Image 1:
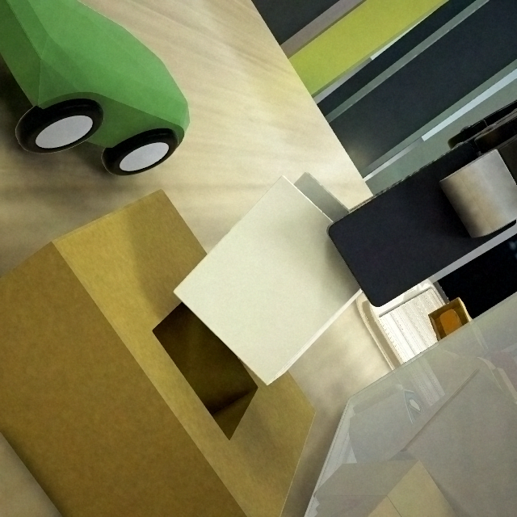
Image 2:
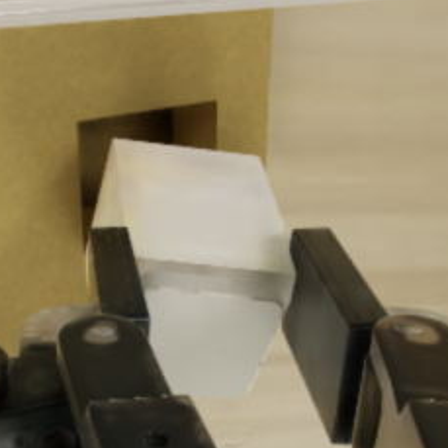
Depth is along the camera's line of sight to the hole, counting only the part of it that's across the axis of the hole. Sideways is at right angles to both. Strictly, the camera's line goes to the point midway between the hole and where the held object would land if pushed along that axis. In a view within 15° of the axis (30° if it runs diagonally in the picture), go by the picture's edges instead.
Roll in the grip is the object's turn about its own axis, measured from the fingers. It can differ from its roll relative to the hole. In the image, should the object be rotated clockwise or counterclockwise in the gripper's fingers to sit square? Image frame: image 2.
counterclockwise
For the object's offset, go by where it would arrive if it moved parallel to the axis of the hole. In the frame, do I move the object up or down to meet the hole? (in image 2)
up
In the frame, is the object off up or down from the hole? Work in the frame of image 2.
down
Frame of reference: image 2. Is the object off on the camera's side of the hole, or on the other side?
the other side
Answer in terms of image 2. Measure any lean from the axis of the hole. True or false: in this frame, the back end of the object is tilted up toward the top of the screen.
False
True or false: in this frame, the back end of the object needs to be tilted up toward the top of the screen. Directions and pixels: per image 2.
True
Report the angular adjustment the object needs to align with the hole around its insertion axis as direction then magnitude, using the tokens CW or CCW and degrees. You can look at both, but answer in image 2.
CCW 10.8
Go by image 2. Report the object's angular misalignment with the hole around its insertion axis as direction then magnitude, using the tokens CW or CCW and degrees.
CW 10.8
